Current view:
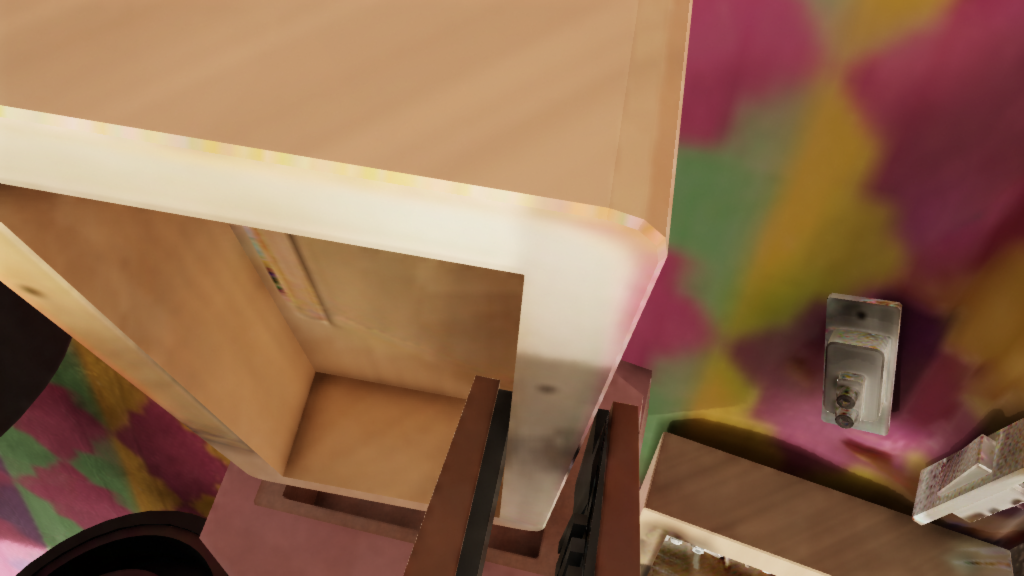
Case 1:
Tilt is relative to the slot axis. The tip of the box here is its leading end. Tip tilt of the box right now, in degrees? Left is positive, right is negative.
+9°
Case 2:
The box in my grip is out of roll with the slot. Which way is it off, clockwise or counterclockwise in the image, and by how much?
Counterclockwise, by 4°.
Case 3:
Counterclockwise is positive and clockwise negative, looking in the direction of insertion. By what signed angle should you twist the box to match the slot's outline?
-4°
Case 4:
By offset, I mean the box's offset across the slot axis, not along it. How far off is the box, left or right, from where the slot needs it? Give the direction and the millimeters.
4.1 mm right
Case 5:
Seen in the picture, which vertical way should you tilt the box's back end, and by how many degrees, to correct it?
Up, 2°
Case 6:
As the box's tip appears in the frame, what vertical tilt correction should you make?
Tip tilted down
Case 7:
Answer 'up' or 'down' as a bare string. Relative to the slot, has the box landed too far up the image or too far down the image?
down
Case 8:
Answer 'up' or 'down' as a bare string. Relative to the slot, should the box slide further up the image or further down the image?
up
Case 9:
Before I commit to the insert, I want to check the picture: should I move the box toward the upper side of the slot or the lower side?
Move it toward the upper side in the picture.
